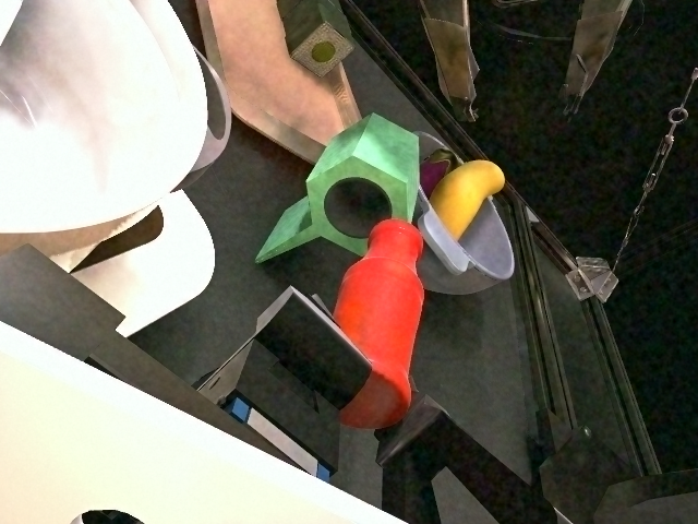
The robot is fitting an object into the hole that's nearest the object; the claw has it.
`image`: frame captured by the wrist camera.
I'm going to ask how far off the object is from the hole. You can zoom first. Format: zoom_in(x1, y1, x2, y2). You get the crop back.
zoom_in(230, 150, 570, 490)
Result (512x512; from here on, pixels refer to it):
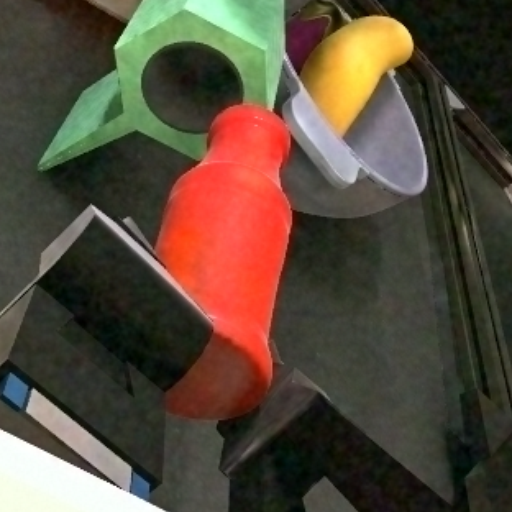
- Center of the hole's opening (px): [191, 89]
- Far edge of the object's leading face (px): [240, 164]
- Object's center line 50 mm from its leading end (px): [212, 274]
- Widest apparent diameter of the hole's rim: 97 px
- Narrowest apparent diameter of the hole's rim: 83 px
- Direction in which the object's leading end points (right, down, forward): [0.23, -0.63, 0.74]
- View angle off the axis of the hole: 31°
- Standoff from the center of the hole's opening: 20 mm

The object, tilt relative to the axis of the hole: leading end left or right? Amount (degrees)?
Right, 1°

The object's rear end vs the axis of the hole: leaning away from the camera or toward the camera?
Away

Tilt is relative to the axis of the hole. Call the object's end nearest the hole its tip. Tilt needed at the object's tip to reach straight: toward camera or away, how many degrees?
Away, 6°
